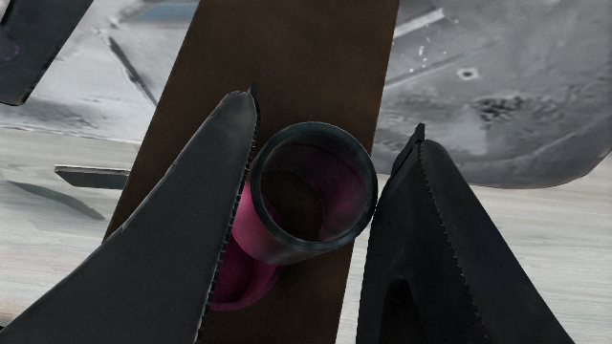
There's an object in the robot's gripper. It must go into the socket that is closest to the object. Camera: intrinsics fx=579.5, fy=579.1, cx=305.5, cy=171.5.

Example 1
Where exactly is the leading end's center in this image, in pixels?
[279, 213]
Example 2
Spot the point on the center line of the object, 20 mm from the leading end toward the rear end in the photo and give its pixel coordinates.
[309, 190]
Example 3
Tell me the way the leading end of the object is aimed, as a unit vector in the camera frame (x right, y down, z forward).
[-0.27, 0.24, 0.93]
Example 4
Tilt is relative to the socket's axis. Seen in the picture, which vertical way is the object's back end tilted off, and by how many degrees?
Down, 7.8°
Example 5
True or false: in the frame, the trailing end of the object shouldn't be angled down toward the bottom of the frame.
True
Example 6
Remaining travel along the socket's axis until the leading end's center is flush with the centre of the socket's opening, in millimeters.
4.7 mm
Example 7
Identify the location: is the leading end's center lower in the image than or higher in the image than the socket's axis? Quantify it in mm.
higher, 5.0 mm
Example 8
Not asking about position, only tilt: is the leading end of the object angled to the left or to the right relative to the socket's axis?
right
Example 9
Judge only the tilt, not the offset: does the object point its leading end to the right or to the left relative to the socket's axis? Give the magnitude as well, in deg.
right, 7.9 degrees
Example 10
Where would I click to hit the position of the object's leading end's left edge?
[227, 207]
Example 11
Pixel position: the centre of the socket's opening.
[222, 240]
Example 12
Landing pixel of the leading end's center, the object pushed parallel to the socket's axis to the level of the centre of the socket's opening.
[270, 220]
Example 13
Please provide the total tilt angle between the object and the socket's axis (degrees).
11.2 degrees
